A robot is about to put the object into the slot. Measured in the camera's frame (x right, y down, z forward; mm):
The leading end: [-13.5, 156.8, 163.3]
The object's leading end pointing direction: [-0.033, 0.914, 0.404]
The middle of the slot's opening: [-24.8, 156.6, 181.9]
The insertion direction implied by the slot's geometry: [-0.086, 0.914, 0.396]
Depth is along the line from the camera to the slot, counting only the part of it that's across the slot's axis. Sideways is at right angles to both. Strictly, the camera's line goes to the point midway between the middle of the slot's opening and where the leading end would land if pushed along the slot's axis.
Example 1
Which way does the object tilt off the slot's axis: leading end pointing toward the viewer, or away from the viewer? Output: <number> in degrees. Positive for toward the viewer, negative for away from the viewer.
0
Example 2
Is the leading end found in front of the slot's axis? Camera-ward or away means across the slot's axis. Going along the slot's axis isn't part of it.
yes
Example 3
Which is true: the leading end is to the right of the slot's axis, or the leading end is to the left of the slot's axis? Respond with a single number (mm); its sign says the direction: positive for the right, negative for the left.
10.6
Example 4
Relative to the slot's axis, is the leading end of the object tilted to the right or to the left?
right
